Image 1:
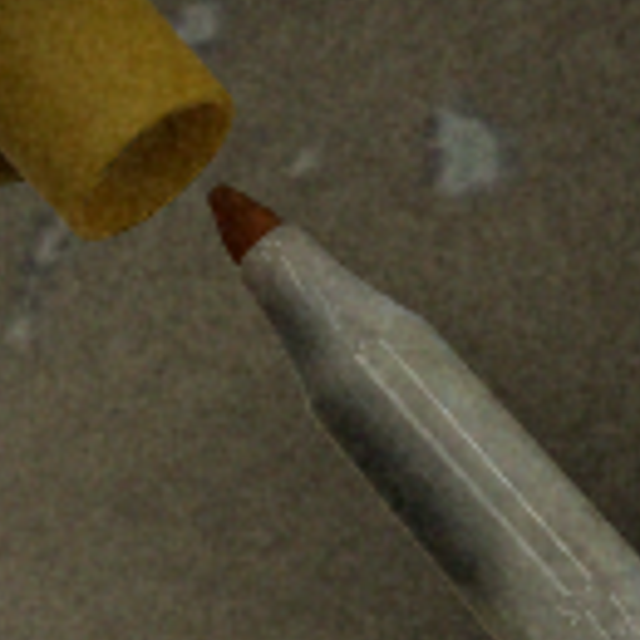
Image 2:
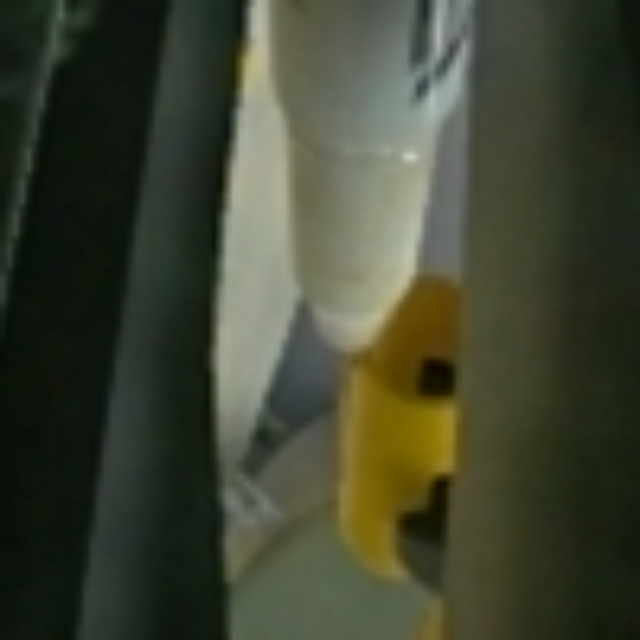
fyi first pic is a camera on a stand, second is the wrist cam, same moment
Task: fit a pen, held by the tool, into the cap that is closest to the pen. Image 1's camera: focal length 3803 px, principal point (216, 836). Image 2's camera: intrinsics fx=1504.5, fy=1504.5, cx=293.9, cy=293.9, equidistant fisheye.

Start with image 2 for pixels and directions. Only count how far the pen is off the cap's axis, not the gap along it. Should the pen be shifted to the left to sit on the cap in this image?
No
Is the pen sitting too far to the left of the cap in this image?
Yes
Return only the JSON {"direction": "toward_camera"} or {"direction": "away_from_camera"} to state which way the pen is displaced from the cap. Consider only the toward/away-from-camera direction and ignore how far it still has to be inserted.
{"direction": "toward_camera"}
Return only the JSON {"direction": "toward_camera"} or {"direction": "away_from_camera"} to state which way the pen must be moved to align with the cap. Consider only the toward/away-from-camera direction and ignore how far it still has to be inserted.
{"direction": "away_from_camera"}
